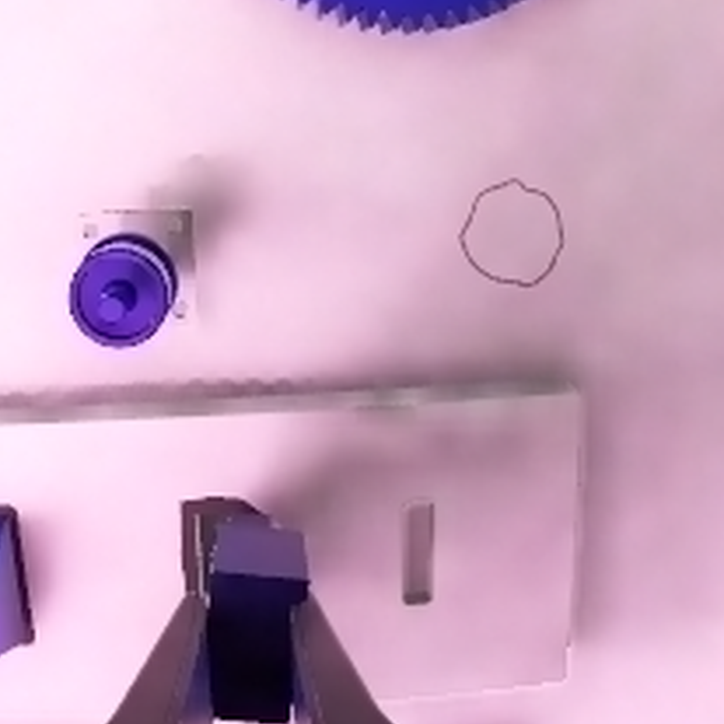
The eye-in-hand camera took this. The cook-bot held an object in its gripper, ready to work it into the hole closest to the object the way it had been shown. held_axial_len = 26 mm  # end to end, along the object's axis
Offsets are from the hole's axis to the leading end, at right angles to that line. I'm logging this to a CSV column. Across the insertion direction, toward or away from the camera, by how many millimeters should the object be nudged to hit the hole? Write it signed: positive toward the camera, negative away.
-2.1
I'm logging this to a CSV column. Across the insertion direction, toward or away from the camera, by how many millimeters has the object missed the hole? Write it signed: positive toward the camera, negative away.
2.1
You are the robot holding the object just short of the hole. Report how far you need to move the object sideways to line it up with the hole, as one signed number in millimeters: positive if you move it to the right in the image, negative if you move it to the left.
-3.2 mm
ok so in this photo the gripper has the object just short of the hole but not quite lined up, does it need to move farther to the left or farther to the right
farther to the left
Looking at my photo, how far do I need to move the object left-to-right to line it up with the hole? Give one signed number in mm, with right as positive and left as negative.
-3.2 mm
